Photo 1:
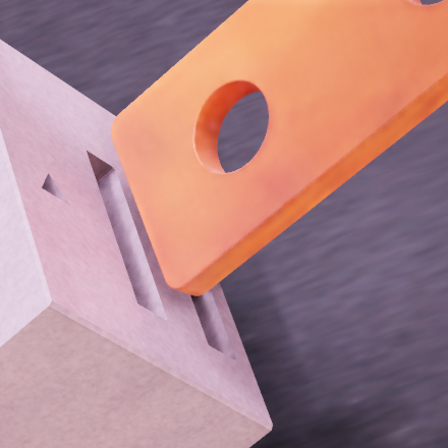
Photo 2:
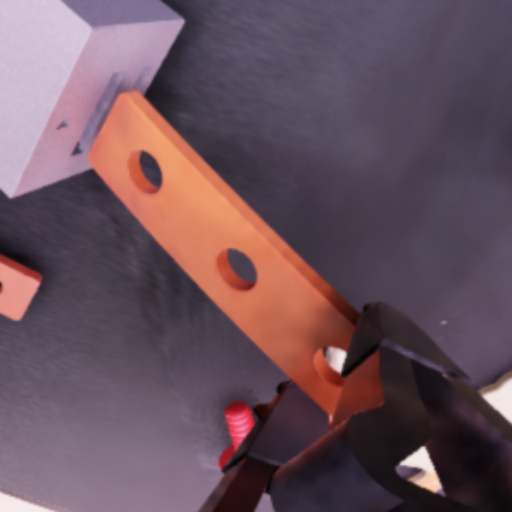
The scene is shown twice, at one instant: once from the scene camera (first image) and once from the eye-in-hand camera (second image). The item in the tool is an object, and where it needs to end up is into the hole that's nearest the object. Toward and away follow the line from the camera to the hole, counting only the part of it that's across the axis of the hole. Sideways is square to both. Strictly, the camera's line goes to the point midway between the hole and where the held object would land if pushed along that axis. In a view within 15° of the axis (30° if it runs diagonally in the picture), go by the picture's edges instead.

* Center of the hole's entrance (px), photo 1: (126, 233)
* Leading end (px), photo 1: (149, 213)
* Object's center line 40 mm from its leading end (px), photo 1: (363, 35)
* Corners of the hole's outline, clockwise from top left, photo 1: (85, 149), (115, 168), (168, 321), (137, 303)
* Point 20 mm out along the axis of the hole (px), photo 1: (231, 143)
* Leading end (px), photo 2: (108, 123)
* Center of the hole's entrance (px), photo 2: (97, 114)
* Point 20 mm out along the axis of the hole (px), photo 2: (147, 159)
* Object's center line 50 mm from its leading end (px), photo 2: (229, 254)
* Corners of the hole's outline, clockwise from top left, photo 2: (113, 72), (126, 70), (83, 152), (70, 156)
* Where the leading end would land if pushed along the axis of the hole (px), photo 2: (98, 114)
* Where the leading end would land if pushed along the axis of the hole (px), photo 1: (126, 233)
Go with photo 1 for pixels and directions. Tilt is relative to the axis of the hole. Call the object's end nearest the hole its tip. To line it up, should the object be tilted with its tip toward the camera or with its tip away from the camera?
Tilt it 6° with its tip toward the camera.
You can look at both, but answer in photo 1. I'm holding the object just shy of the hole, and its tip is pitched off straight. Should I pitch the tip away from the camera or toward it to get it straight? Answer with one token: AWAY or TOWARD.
TOWARD
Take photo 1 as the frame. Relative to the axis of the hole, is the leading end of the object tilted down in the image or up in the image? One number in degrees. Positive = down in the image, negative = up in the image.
-1
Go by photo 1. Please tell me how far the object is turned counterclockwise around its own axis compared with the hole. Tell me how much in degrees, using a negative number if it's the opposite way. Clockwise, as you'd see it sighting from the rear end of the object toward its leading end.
10
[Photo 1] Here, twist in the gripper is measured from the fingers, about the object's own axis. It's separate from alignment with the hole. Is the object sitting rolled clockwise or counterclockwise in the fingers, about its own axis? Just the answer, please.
Counterclockwise
